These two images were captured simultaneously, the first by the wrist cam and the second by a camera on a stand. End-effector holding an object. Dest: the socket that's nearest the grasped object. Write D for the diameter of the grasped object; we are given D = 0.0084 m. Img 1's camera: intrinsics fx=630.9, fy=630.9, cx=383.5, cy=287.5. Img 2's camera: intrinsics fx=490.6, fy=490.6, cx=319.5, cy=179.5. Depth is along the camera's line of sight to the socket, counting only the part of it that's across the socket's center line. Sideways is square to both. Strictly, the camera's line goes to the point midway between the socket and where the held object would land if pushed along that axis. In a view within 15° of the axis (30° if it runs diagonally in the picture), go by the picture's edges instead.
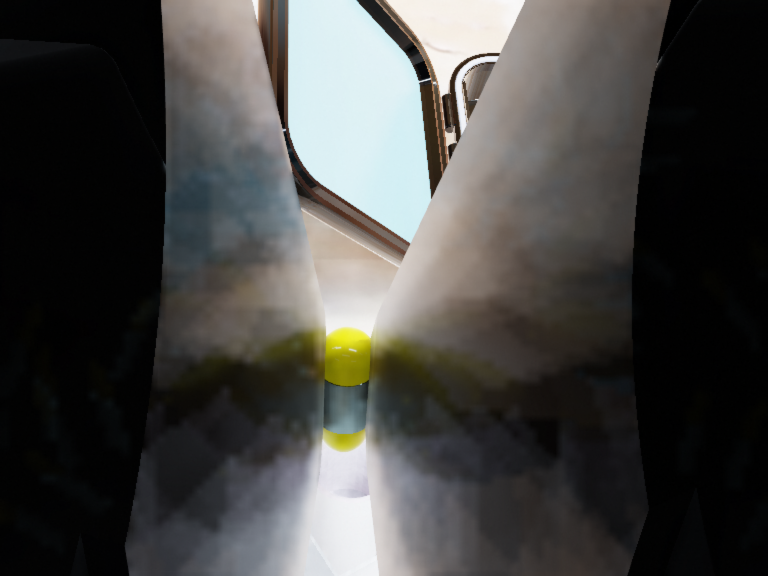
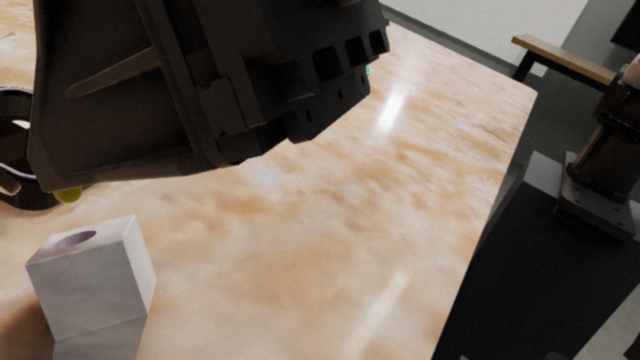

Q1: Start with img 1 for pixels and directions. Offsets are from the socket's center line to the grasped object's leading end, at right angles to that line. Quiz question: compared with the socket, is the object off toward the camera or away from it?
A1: Toward it
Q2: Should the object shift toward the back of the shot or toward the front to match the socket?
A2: Toward the back
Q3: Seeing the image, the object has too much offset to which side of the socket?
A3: The left
